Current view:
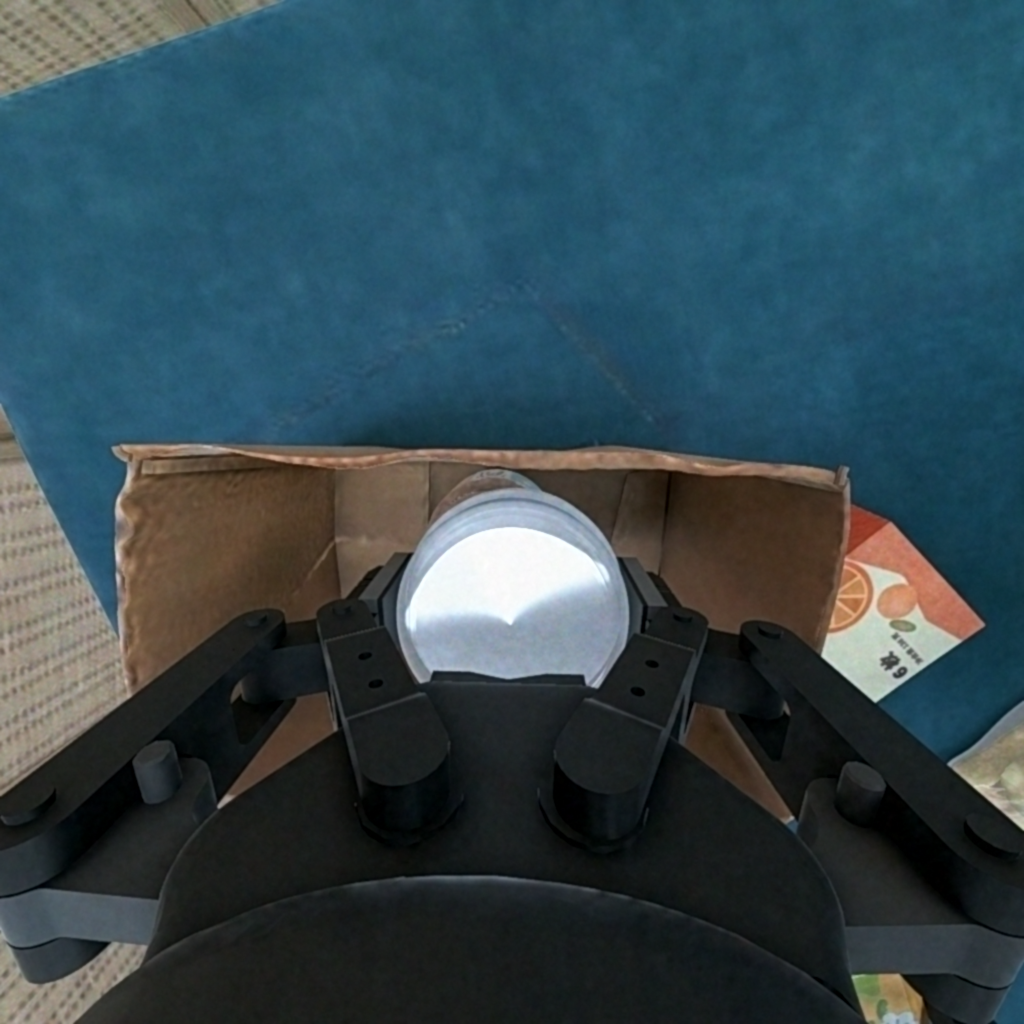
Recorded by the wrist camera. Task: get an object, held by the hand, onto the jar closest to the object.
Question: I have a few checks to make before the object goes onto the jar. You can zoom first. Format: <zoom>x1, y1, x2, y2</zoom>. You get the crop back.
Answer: <zoom>420, 350, 730, 660</zoom>
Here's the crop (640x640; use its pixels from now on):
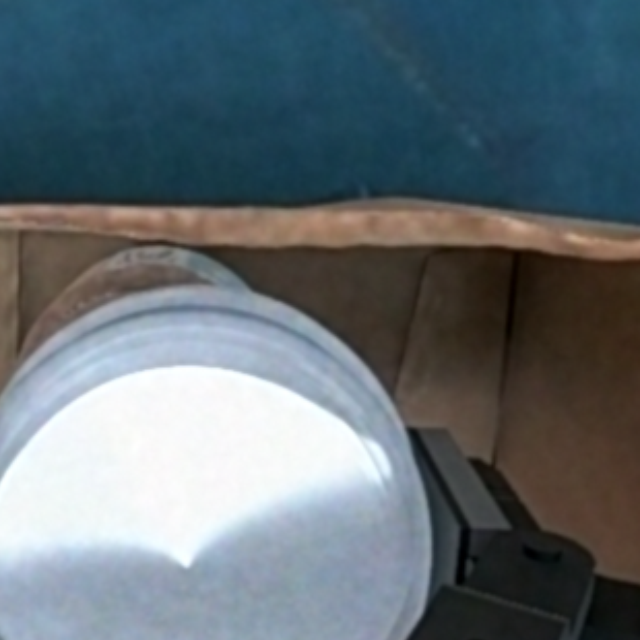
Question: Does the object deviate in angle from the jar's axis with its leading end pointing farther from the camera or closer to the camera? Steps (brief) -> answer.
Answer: If it were straight, the object would be seen about 22° from end-on
It's seen about 15° from end-on
Its tail end leans 22 - 15 = 7° closer to the camera, so its leading end points farther from the camera
Answer: farther
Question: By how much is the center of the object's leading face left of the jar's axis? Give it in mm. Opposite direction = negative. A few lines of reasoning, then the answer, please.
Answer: Leading end at [195, 490], jar at [143, 419]
Gap along the axis ≈ 57.4 mm
Pushed straight on, it lands at [202, 397]
Its miss has a component of 54.6 px right
Scale that way ≈ 4.25 px/mm
Offset = 54.6 / 4.25 = 12.8 mm
Answer: -12.8
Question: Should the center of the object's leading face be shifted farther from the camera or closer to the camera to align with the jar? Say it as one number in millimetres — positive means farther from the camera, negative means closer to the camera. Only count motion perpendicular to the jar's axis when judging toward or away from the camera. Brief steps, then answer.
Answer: Leading end at [195, 490], jar at [143, 419]
Gap along the axis ≈ 57.4 mm
Pushed straight on, it lands at [202, 397]
Its miss has a component of 32.3 px closer to the camera
Scale that way ≈ 4.07 px/mm
Offset = 32.3 / 4.07 = 7.9 mm
Answer: 7.9
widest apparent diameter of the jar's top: 259 px
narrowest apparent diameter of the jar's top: 245 px
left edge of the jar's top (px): [15, 395]
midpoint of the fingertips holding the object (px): [194, 473]
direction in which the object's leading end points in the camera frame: [0.03, -0.09, 0.99]
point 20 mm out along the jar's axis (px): [135, 447]
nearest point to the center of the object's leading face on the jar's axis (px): [114, 518]
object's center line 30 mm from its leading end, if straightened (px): [189, 571]
